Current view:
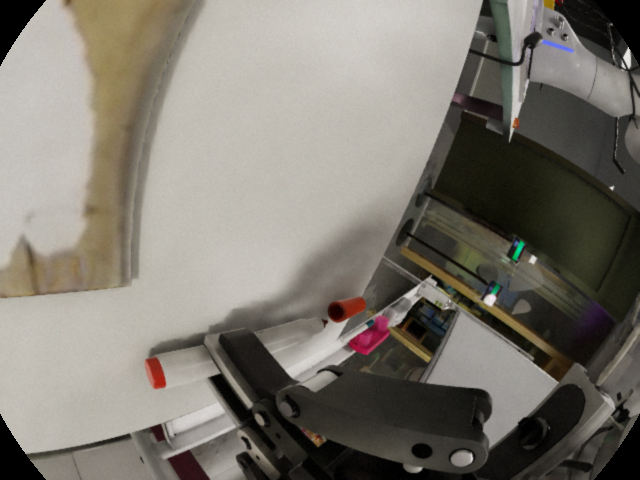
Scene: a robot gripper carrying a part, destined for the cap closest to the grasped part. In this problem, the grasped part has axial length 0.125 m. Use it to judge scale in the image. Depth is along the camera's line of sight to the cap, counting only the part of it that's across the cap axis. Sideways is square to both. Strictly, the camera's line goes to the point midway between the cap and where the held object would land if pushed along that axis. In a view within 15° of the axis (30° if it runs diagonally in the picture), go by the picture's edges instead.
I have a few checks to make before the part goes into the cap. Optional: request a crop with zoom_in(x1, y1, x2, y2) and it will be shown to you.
zoom_in(270, 260, 370, 360)
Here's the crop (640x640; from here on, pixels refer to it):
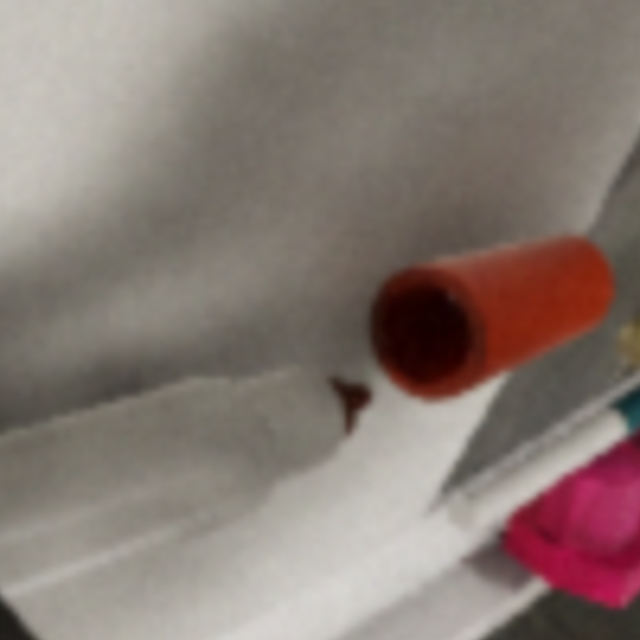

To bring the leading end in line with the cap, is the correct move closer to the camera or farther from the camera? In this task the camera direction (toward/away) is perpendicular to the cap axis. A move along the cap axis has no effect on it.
Closer
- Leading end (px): [370, 391]
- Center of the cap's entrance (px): [425, 334]
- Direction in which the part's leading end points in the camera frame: [0.59, 0.04, 0.80]
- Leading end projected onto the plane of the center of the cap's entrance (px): [410, 376]
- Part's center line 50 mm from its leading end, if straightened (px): [53, 501]
